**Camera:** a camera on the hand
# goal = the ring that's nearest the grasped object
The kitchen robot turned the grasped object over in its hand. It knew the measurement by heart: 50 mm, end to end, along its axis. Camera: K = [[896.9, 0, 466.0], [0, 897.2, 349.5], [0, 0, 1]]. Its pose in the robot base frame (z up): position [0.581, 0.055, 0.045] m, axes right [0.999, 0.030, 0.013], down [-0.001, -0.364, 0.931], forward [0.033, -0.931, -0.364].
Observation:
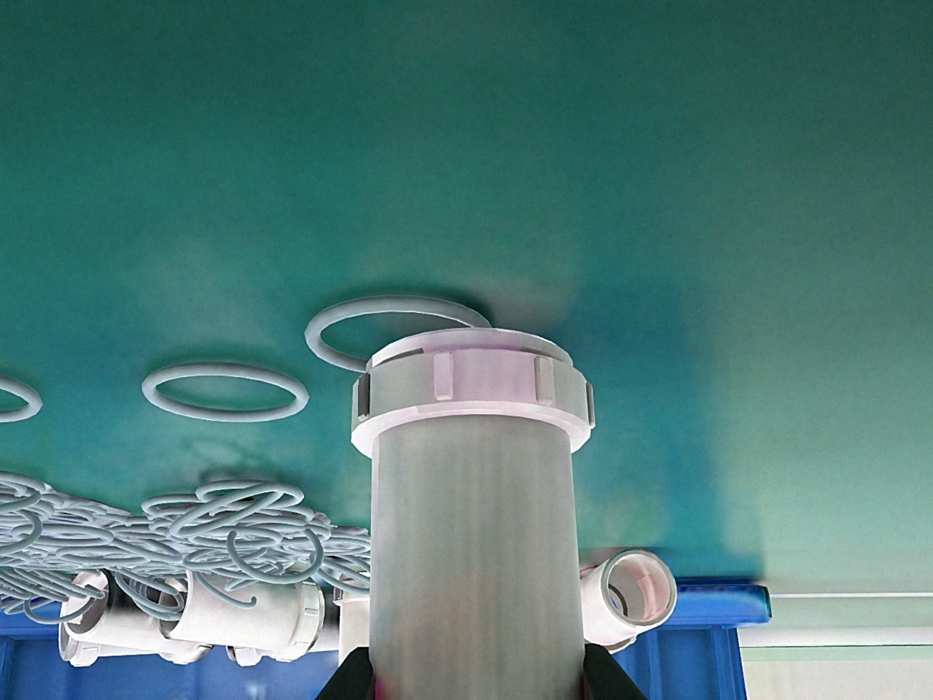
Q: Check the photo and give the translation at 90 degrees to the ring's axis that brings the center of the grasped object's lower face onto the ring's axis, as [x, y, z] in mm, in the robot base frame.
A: [-8.8, 2.0, 0.0]
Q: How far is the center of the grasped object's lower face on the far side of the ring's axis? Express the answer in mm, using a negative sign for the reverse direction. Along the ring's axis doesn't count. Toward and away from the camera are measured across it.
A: 2.0
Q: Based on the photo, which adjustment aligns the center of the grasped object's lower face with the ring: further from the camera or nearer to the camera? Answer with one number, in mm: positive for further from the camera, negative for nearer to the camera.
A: -2.0
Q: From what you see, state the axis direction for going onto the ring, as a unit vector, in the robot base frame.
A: [0.00, 0.00, -1.00]
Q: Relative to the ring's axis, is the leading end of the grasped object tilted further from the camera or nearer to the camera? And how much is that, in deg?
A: further, 1 deg
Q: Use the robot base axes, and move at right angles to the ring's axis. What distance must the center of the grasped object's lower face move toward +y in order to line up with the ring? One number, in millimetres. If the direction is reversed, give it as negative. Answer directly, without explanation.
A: 2.0
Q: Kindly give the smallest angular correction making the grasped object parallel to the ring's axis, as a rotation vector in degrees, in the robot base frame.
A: [1, -1, 0]
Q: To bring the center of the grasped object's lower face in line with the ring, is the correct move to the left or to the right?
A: left
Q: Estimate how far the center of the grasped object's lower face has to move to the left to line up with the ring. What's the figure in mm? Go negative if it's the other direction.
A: 8.9
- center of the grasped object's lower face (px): (469, 365)
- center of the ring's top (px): (400, 345)
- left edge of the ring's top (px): (304, 345)
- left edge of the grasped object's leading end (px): (365, 367)
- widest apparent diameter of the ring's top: 190 px
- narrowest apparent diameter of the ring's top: 71 px
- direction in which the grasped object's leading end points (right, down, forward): [-0.02, -0.93, 0.37]
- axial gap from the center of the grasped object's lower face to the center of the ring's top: 2.1 mm
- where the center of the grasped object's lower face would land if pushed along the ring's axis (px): (468, 350)
